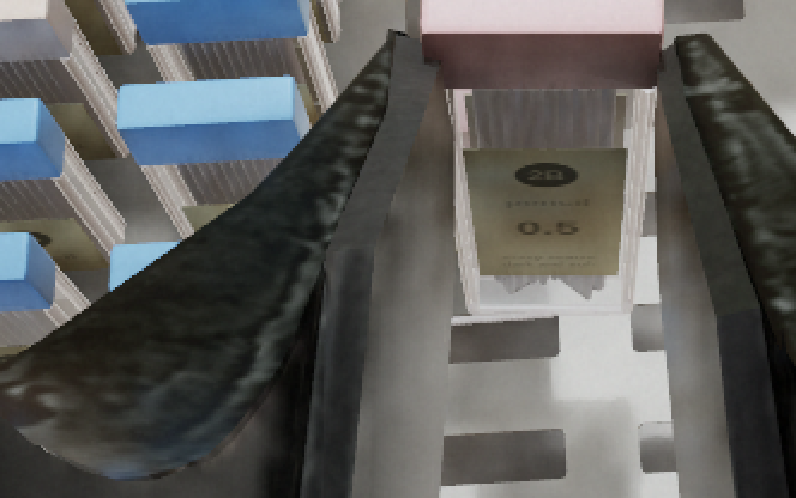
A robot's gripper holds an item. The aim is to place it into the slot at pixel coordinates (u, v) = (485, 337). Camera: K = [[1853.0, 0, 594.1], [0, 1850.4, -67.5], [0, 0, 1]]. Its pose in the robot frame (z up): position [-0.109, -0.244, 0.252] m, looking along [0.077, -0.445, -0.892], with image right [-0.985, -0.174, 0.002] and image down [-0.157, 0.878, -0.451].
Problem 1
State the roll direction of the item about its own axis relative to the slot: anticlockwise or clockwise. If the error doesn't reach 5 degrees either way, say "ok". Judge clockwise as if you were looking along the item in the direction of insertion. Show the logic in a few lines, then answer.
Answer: Across its lower end, its midline runs from x=467, y=292 to x=632, y=292
Matched to the slot, that would run from x=467, y=297 to x=632, y=287
So it's rolled about 3° clockwise
Final answer: ok
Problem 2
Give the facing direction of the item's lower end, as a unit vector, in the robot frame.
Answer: [0.01, 0.02, -1.00]
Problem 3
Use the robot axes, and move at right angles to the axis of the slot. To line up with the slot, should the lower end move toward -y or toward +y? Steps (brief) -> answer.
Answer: Move to the right ≈ -8.1 mm, along [-0.98, -0.17, 0.00]
Move toward the bottom of the picture ≈ 0.2 mm, along [-0.17, 0.98, 0.00]
y: -8.1 × -0.17 + 0.2 × 0.98 = 1.6 mm
Final answer: +y
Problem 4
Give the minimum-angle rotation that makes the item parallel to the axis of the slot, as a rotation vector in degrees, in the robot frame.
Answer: [-1, 0, 0]
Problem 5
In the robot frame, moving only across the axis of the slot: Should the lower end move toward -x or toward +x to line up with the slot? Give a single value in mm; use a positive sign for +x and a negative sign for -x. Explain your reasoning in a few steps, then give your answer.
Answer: Move to the right ≈ -8.1 mm, along [-0.98, -0.17, 0.00]
Move toward the bottom of the picture ≈ 0.2 mm, along [-0.17, 0.98, 0.00]
x: -8.1 × -0.98 + 0.2 × -0.17 = 7.9 mm
Final answer: 7.9
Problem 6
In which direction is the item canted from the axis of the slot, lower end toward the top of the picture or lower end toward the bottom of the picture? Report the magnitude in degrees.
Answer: 1 degree down
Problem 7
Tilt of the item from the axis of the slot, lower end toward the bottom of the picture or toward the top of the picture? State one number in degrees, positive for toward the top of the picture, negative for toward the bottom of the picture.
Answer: -1
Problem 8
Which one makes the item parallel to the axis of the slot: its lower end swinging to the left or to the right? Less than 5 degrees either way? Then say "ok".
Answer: ok
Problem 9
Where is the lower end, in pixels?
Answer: x=550, y=292
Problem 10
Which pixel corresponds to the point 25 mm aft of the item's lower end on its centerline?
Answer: x=548, y=216
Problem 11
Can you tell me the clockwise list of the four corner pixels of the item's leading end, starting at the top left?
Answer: x=468, y=268, x=632, y=268, x=632, y=316, x=467, y=316
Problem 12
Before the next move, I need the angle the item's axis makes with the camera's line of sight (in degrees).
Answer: 17
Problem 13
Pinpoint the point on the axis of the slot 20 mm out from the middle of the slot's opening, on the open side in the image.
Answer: x=475, y=290
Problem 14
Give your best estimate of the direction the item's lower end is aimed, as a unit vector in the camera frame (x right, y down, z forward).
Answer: [-0.01, 0.47, 0.88]
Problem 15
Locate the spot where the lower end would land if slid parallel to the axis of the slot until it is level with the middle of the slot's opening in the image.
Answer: x=553, y=335
